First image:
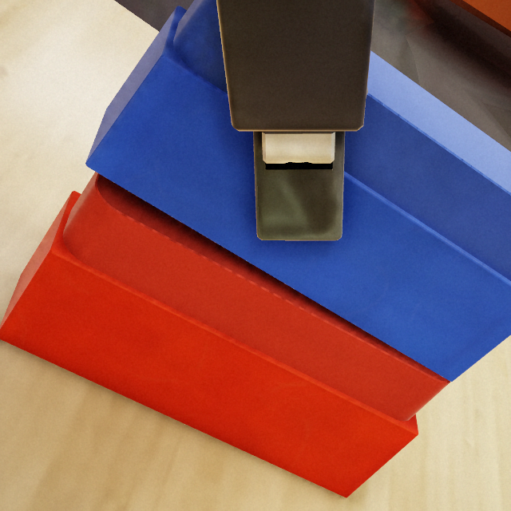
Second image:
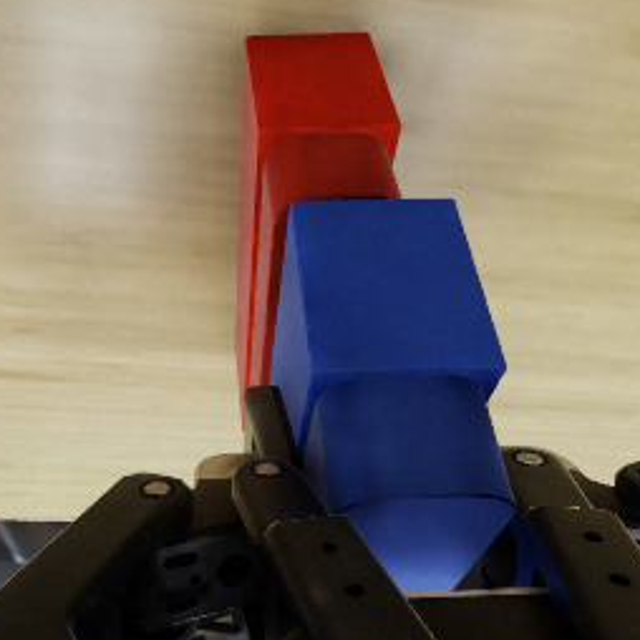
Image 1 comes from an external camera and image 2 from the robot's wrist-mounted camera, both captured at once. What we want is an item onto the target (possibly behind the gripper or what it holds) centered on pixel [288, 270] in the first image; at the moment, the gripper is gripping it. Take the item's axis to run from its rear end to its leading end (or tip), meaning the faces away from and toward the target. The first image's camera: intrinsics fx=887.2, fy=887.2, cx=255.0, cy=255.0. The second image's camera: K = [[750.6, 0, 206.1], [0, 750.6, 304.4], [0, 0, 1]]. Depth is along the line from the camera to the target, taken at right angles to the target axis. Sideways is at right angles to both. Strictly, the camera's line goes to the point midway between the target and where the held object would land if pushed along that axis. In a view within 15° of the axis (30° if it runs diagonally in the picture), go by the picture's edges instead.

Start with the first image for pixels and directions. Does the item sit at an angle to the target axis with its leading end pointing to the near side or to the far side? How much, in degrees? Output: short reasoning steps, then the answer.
Leading end at [285, 249]
50 mm back along its center line: [398, 129]
If it were straight, that would be at [391, 122]
The difference has a component of 0.2 px to the near side
At about 1.26 px/mm, that's 0.2 / 1.26 = 0.2 mm
Its rear end leans asin(0.2 / 50) = 0° that way
Answer: 0 degrees
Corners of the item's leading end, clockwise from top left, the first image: [106, 107], [440, 314], [452, 383], [84, 165]
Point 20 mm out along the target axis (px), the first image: [328, 223]
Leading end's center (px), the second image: [330, 377]
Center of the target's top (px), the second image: [314, 374]
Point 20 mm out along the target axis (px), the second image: [325, 442]
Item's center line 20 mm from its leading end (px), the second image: [341, 449]
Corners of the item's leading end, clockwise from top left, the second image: [290, 200], [456, 197], [354, 481], [257, 483]
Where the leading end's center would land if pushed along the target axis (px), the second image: [328, 365]
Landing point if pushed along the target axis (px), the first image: [277, 258]
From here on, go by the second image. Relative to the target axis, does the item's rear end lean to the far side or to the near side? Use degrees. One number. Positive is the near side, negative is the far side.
-2
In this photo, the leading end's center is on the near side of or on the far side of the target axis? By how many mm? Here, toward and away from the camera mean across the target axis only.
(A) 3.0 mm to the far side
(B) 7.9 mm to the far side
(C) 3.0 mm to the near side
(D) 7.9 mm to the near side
C
